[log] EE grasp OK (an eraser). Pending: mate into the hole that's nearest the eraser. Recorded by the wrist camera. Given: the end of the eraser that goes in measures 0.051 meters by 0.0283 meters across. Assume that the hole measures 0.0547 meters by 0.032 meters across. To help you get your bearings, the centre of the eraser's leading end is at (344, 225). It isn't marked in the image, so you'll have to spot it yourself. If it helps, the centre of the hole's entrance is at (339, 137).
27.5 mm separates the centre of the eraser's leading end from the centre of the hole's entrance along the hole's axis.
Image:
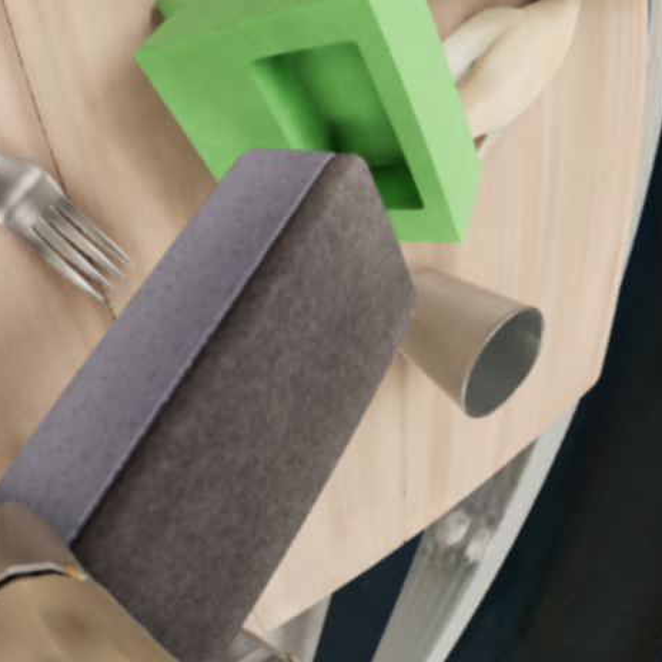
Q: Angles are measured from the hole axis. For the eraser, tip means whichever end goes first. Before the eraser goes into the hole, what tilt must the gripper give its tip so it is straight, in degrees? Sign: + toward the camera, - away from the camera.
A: -4.8°

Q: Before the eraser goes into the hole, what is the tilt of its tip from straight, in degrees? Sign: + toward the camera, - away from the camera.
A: +4.8°

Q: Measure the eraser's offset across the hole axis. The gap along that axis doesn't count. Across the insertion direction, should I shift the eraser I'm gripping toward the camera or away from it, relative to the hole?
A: I should shift it away from the camera.

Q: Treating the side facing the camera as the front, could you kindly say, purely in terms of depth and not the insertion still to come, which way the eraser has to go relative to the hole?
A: Toward the back

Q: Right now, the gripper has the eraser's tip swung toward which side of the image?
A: Right

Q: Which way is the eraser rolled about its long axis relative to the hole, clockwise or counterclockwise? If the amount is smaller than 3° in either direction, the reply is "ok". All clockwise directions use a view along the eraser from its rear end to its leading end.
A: Clockwise

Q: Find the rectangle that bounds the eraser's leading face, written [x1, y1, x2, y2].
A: [256, 143, 421, 298]

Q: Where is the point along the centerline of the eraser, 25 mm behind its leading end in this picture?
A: (292, 310)

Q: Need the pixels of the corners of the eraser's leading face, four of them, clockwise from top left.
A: (256, 143), (367, 149), (421, 298), (327, 278)

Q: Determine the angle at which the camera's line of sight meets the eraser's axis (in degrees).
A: 57.3°

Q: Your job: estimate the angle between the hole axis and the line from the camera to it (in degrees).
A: 45.1°

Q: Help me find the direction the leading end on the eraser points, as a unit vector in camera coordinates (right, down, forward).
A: [0.50, -0.75, 0.43]

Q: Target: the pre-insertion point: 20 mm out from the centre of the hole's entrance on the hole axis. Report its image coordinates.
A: (312, 189)

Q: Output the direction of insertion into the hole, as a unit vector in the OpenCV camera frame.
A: [0.40, -0.76, 0.51]

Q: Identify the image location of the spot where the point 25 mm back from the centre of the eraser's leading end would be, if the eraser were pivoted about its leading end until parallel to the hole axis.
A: (304, 312)

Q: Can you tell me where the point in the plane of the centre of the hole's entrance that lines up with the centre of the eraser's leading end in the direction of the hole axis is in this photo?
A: (378, 149)
